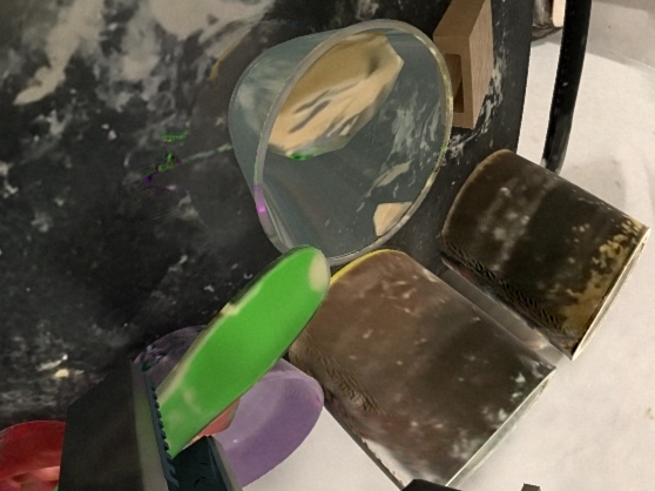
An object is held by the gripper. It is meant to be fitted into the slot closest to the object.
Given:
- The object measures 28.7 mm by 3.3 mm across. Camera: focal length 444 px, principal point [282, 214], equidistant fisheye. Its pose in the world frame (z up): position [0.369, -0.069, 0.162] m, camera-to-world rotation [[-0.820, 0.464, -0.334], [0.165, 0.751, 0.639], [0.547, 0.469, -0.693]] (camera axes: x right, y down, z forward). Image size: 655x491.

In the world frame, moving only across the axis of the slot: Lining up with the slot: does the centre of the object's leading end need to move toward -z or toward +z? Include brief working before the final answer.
Move to the right ≈ 13.3 mm, along [-0.43, 0.38, 0.82]
Move away from the viewer ≈ 1.8 mm, along [0.03, 0.91, -0.41]
z: 13.3 × 0.82 + 1.8 × -0.41 = 10.2 mm
So: +z
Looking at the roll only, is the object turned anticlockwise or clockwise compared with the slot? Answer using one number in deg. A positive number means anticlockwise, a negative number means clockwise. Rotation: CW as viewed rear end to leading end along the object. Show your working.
Across its leading end, its midline runs from [318, 245] to [330, 273]
Matched to the slot, that would run from [321, 246] to [328, 272]
So it's rolled about 11° anticlockwise
So: 11
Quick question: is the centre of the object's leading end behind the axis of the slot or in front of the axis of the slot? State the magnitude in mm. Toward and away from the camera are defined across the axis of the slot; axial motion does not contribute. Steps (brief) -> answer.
Leading end at [324, 259], slot at [454, 84]
Gap along the axis ≈ 115.5 mm
Pushed straight in, it lands at [431, 68]
Its miss has a component of 3.1 px toward the viewer
Scale that way ≈ 1.67 px/mm
Offset = 3.1 / 1.67 = 1.9 mm
So: In front, 1.9 mm
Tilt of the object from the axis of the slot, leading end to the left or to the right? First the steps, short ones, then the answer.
Leading end at [324, 259]
50 mm back along its center line: [213, 377]
If it were straight, that would be at [240, 397]
The difference has a component of 33.4 px to the left
At about 3.6 px/mm, that's 33.4 / 3.6 = 9.3 mm
Its rear end leans asin(9.3 / 50) = 11° that way, so its leading end points to the right
So: Right
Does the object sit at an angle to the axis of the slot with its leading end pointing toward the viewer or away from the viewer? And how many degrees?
0°
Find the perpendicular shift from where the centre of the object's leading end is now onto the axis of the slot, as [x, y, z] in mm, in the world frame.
[-5.6, 6.8, 10.1]
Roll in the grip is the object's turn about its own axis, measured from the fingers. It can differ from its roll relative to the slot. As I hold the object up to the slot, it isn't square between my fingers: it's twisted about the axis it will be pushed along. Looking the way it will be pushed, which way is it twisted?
Clockwise
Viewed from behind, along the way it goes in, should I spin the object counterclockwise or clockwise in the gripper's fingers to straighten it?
counterclockwise
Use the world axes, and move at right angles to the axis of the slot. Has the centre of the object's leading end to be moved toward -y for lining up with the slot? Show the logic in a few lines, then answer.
Move to the right ≈ 13.3 mm, along [-0.43, 0.38, 0.82]
Move away from the viewer ≈ 1.8 mm, along [0.03, 0.91, -0.41]
y: 13.3 × 0.38 + 1.8 × 0.91 = 6.7 mm
So: No
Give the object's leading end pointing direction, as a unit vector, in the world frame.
[-0.97, -0.08, -0.24]
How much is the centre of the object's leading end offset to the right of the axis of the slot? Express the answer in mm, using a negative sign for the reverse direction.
-13.3
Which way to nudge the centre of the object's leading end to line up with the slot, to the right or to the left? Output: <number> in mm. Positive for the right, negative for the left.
13.3
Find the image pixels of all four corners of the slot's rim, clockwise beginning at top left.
[443, 53], [460, 54], [464, 113], [449, 111]
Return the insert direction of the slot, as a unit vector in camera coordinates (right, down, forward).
[0.50, -0.72, 0.48]
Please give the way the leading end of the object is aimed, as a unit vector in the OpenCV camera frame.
[0.65, -0.62, 0.44]
